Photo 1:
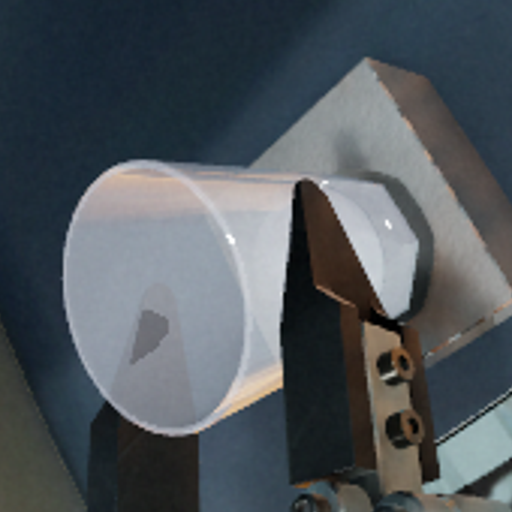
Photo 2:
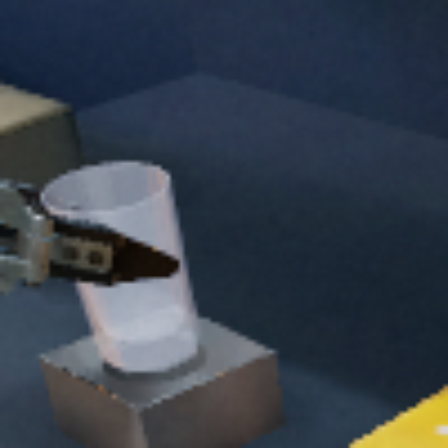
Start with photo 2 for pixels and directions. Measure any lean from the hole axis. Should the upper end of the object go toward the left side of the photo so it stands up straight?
No
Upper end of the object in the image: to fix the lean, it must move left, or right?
right
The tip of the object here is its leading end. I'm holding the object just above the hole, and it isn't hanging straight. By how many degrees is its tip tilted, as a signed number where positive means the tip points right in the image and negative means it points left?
4°
